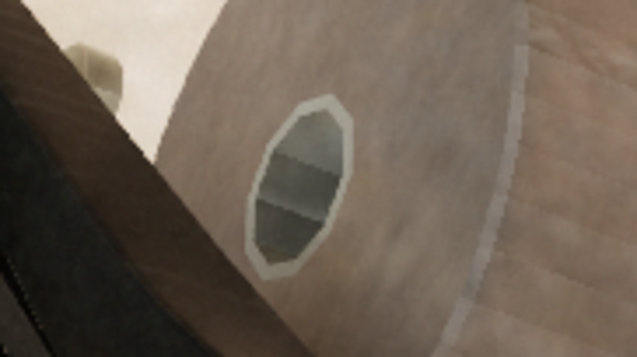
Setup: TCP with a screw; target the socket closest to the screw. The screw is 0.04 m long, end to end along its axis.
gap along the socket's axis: 11.5 mm

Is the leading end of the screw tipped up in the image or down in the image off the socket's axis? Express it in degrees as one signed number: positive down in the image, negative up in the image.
-1.6
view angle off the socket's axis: 63.2 degrees
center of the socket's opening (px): (297, 186)
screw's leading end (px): (100, 106)

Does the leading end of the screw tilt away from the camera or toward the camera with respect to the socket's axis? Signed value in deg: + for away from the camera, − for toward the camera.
-0.3

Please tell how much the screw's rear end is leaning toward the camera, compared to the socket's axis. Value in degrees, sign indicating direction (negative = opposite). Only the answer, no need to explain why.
-0.3
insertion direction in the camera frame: [0.89, 0.37, 0.25]

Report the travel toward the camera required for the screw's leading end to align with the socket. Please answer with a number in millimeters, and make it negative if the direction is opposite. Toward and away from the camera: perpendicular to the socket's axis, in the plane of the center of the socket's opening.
5.7

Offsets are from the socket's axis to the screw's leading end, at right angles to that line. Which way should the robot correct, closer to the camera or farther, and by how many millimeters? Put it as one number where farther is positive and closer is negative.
-5.7 mm
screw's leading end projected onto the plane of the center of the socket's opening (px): (260, 167)
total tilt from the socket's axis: 1.6 degrees
